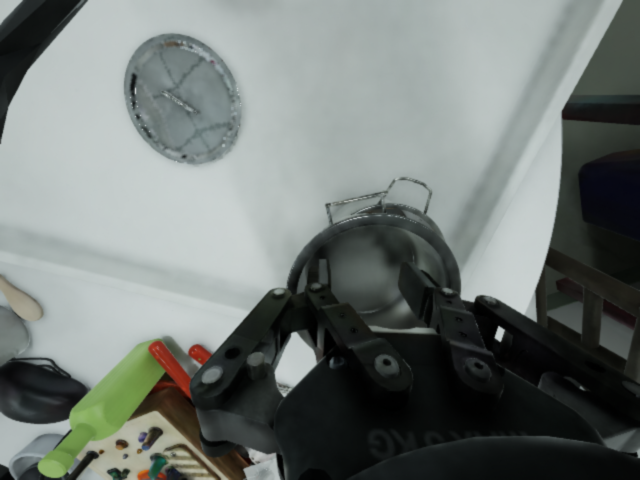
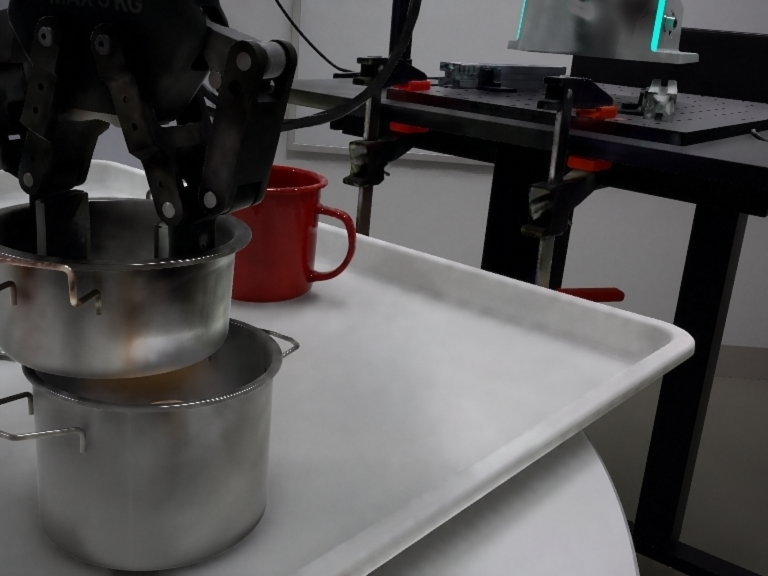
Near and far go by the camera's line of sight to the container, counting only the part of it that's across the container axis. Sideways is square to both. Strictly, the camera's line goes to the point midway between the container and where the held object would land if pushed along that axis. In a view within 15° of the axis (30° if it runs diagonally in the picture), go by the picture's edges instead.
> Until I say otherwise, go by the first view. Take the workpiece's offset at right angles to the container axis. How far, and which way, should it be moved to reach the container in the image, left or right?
17 mm right
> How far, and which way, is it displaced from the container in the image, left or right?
17 mm left
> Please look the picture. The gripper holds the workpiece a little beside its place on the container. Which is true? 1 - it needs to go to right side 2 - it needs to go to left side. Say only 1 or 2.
1
